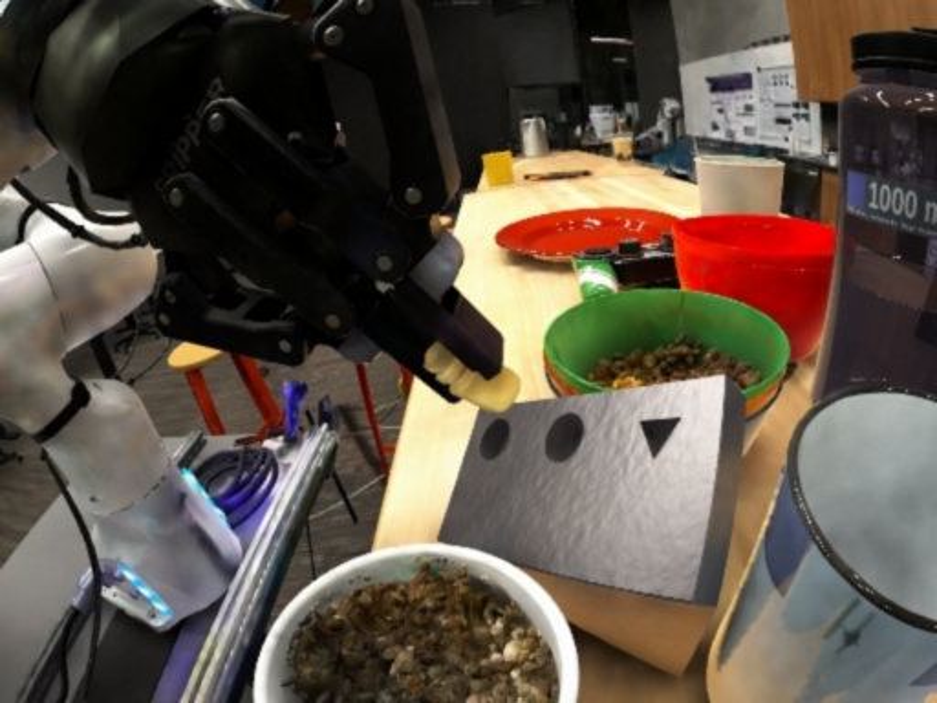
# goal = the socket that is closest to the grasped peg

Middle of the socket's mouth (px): (563, 437)
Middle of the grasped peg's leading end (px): (508, 393)
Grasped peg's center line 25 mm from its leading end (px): (442, 359)
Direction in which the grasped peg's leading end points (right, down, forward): [0.79, 0.44, 0.43]
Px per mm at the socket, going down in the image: 3.1
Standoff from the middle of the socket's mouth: 22.1 mm
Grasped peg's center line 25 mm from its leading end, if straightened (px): (445, 356)
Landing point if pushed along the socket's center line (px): (554, 421)
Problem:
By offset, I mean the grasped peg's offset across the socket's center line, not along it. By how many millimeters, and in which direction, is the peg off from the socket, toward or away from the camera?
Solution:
8.1 mm away from the camera
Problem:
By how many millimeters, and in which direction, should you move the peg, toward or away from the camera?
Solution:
8.1 mm toward the camera
